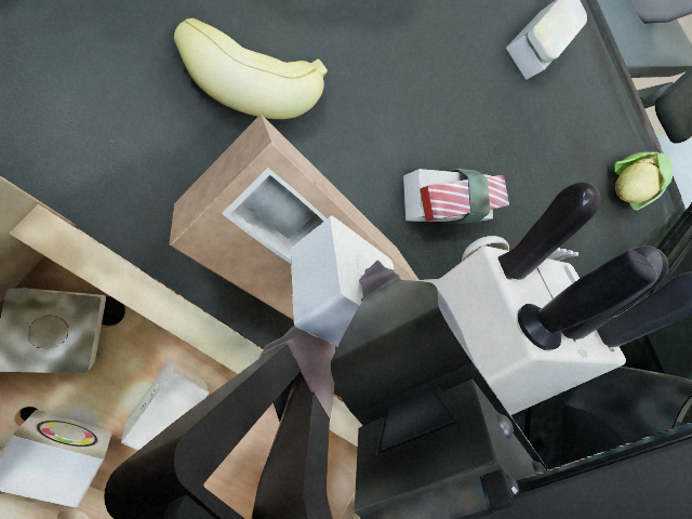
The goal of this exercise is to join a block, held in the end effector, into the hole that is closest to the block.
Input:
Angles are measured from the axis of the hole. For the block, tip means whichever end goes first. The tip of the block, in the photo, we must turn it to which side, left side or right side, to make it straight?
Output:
left

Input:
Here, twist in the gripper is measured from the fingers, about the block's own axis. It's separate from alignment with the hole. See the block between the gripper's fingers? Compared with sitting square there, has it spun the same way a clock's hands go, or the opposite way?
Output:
It has spun the opposite way to a clock's hands, by 9°.

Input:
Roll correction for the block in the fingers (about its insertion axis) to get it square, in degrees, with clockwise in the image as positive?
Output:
9°

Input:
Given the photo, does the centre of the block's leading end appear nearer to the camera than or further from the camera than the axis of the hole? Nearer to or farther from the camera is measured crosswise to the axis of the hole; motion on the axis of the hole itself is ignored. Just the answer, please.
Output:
further

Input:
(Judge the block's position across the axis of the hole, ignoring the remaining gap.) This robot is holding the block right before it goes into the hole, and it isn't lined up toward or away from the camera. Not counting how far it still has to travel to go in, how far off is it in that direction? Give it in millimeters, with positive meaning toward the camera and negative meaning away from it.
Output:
-6.0 mm

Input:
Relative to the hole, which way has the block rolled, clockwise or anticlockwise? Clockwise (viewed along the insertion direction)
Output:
anticlockwise

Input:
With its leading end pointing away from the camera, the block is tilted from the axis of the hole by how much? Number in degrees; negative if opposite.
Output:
-8

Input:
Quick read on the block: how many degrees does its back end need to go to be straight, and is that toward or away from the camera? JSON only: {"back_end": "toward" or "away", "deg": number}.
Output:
{"back_end": "toward", "deg": 8}

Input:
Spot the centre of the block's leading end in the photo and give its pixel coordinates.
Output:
(343, 252)

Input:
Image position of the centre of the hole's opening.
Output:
(284, 222)

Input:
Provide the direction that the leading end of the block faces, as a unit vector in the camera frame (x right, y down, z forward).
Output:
[-0.12, -0.73, 0.68]

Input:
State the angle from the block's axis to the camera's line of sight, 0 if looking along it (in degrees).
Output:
46°

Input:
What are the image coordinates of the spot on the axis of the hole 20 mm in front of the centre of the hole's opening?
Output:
(291, 247)

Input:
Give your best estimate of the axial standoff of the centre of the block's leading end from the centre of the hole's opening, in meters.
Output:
0.0283 m

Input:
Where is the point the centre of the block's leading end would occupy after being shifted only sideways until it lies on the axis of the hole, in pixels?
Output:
(295, 258)

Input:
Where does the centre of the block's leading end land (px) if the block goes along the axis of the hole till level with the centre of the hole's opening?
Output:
(326, 218)

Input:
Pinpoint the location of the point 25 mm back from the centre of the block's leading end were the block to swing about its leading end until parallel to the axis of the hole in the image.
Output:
(362, 292)
